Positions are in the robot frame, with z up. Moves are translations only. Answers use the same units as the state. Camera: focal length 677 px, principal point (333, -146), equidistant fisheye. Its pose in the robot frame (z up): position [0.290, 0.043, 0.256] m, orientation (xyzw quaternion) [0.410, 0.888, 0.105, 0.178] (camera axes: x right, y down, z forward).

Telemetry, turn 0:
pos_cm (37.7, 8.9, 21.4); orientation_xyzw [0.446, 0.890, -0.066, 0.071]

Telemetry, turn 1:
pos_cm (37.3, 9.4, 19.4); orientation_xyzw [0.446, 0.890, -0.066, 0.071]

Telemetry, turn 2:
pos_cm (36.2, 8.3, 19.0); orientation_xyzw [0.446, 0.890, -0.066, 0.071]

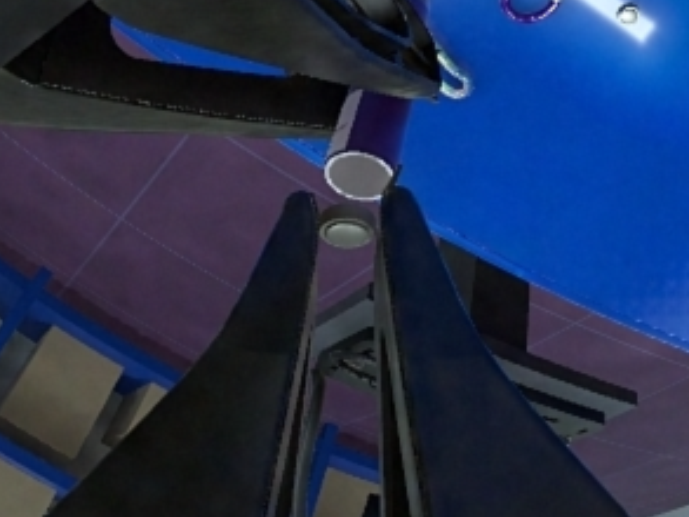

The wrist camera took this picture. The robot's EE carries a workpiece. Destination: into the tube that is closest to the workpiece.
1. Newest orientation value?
[0.446, 0.890, -0.066, 0.071]
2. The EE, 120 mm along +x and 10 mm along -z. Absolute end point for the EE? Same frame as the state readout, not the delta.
(48.2, 8.3, 18.0)
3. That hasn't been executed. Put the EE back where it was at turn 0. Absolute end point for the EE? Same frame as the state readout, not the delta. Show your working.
Now at (36.2, 8.3, 19.0)
Move by (1.5, 0.6, 2.4)
x: 36.2 + 1.5 = 37.7
y: 8.3 + 0.6 = 8.9
z: 19.0 + 2.4 = 21.4
Final answer: (37.7, 8.9, 21.4)
